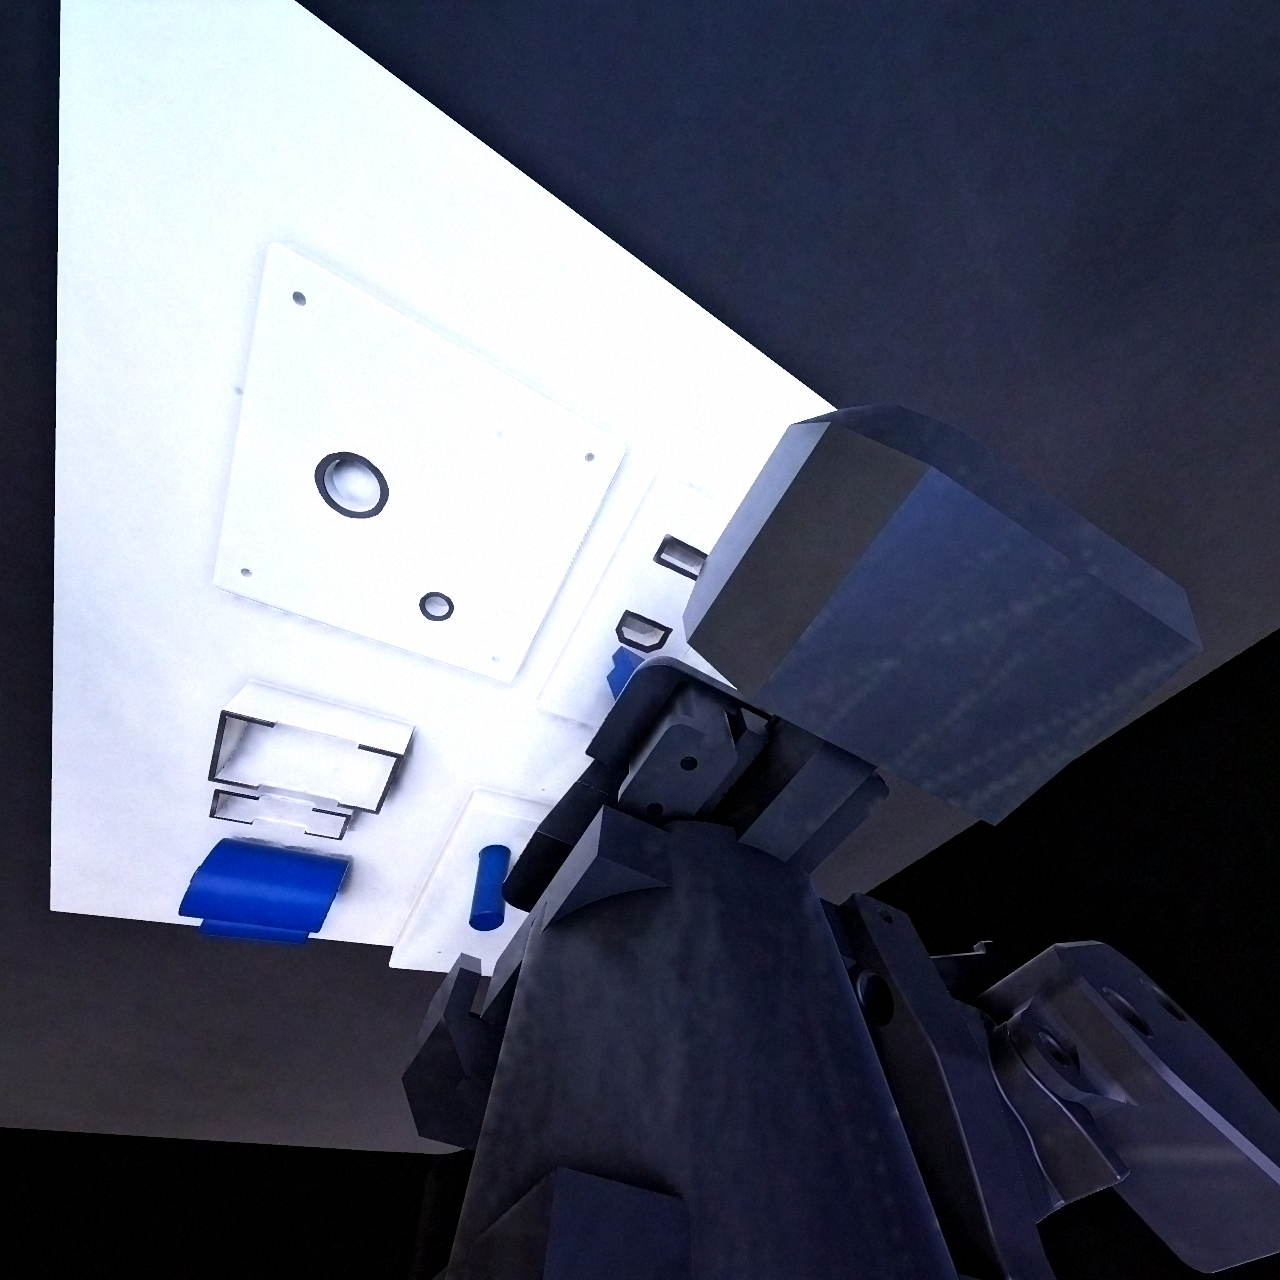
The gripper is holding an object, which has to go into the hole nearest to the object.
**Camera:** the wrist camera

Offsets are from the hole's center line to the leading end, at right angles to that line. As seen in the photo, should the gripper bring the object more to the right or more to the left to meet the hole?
It should bring it more to the right.
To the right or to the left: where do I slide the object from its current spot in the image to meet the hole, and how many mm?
To the right, 8 mm
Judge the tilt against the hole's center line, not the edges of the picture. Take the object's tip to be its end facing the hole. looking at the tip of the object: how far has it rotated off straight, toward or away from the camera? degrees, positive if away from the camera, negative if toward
-5.4°
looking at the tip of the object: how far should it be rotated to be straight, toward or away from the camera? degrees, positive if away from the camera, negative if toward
+5.4°
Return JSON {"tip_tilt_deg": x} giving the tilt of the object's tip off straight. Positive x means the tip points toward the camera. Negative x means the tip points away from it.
{"tip_tilt_deg": 5.4}
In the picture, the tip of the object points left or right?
left
